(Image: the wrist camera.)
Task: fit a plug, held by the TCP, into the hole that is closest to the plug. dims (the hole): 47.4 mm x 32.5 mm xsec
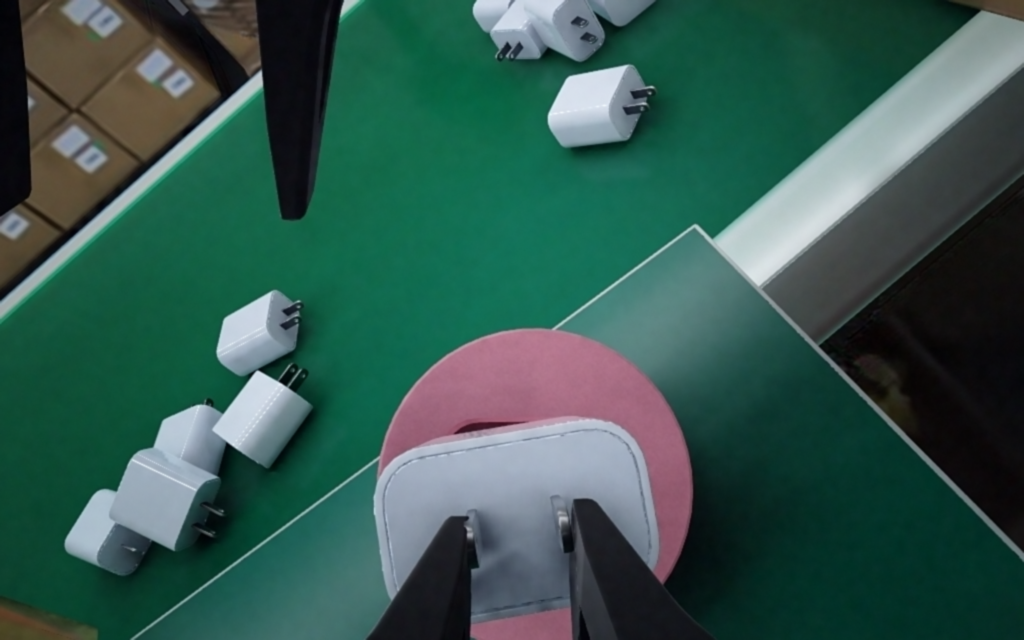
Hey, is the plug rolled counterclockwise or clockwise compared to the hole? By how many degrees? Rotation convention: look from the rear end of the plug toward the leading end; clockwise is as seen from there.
Counterclockwise, 8.6 degrees
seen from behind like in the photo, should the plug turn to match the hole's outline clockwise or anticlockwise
clockwise
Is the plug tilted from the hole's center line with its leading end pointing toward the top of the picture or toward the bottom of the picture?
Up
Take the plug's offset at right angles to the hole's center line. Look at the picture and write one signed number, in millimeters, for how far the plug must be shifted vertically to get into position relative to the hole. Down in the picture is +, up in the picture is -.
-1.3 mm
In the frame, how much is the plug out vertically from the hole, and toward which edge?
1.3 mm, toward the bottom edge
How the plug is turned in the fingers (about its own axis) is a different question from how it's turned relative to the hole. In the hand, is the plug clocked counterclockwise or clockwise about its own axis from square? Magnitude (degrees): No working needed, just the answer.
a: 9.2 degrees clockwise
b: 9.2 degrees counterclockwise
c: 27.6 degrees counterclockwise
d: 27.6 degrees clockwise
b
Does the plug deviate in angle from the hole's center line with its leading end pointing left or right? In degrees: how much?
Left, 0.2 degrees
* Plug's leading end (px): (513, 492)
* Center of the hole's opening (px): (535, 483)
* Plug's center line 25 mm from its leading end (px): (515, 508)
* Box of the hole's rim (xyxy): [438, 415, 634, 554]
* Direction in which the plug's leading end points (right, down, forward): [-0.01, 0.11, 0.99]
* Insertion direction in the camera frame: [0.00, 0.19, 0.98]
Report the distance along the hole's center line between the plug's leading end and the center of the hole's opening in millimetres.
Unclear from nearly end-on: roughly 22 to 43 mm. A side view would settle it.
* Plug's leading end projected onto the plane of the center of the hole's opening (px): (513, 489)
